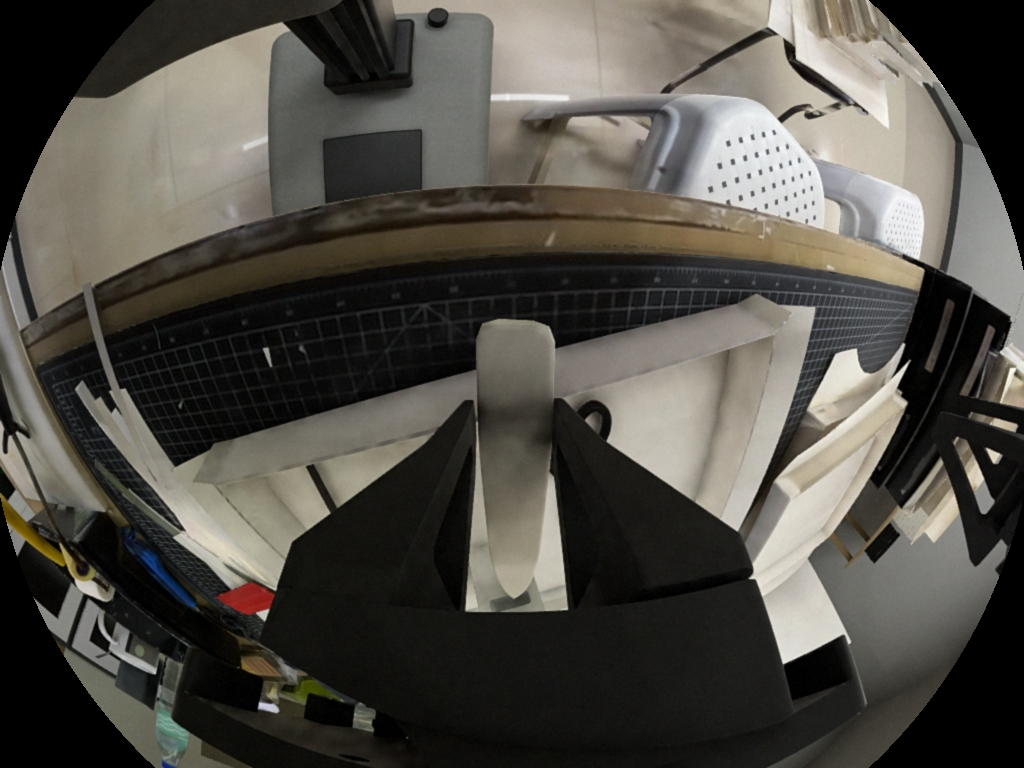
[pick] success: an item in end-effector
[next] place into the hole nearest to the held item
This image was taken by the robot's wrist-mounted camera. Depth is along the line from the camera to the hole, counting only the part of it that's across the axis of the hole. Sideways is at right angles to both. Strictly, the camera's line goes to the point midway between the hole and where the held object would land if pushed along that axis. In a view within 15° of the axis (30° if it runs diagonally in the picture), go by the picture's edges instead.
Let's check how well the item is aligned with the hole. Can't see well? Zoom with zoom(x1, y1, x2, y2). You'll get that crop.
zoom(450, 530, 570, 650)
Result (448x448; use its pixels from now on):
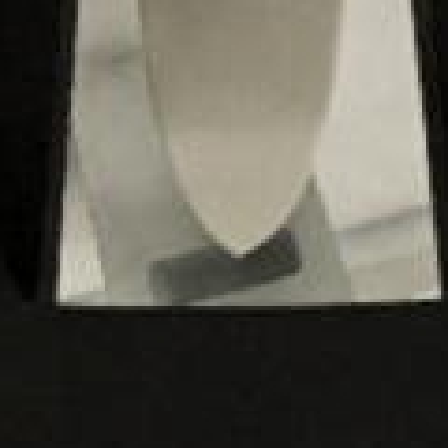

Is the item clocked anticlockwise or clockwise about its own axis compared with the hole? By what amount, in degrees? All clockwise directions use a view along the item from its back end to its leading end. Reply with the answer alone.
20.5 degrees clockwise

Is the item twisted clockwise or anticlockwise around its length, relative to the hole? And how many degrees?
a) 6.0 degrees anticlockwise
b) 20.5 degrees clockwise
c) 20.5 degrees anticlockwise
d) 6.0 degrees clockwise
b

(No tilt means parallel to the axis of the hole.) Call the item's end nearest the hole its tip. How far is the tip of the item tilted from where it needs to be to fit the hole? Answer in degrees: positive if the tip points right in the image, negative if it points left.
-9.0°

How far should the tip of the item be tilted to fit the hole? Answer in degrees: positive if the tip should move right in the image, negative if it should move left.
+9.0°

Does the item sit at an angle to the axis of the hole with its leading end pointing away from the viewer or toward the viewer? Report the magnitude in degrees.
4.8 degrees away

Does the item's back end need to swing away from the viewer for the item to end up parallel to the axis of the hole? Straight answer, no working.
yes
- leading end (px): [238, 247]
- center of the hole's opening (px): [224, 269]
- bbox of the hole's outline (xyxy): [148, 228, 300, 308]
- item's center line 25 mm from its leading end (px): [239, 191]
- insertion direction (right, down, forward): [0.17, 0.82, 0.55]
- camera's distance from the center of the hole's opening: 25.0 cm
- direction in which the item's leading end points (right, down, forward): [0.00, 0.82, 0.57]
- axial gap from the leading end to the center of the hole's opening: 7.8 mm
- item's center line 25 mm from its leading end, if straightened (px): [211, 190]
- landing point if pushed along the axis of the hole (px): [246, 263]
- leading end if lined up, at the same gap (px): [215, 253]
